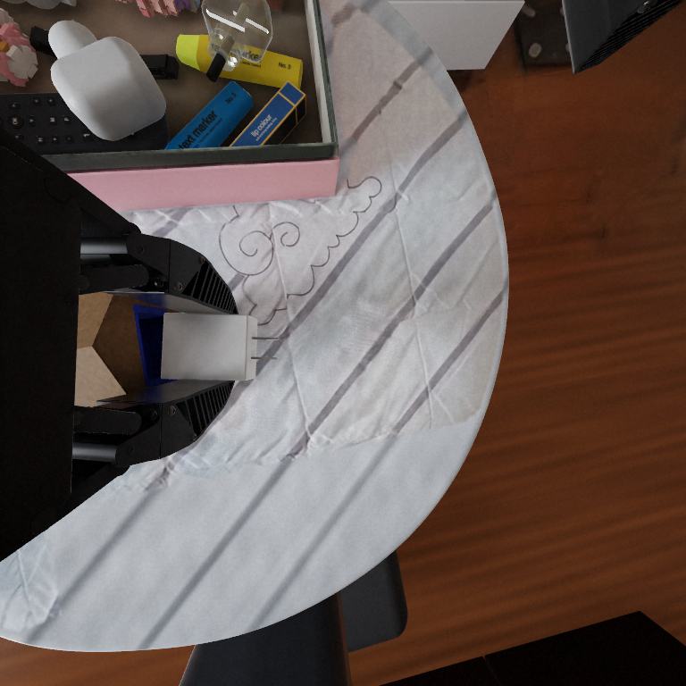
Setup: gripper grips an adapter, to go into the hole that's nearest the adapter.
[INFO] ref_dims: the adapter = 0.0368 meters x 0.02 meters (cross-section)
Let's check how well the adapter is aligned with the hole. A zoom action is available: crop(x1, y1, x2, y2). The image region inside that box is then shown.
crop(110, 230, 330, 450)
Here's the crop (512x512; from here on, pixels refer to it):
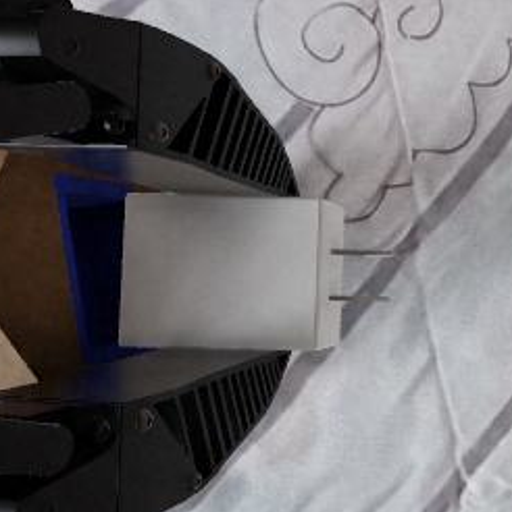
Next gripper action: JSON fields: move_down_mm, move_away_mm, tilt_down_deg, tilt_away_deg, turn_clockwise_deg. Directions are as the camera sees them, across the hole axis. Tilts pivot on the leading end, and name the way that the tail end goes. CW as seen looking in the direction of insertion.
{"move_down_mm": -1.9, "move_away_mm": -0.1, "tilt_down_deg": -12, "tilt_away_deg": -6, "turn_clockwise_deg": -2}
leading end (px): (143, 270)
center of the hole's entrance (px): (109, 269)
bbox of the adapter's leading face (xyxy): [115, 191, 168, 346]
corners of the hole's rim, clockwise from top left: (63, 190), (127, 199), (149, 338), (88, 348)
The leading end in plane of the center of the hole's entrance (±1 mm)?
no
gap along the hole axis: 8.8 mm
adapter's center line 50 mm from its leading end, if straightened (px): (331, 236)
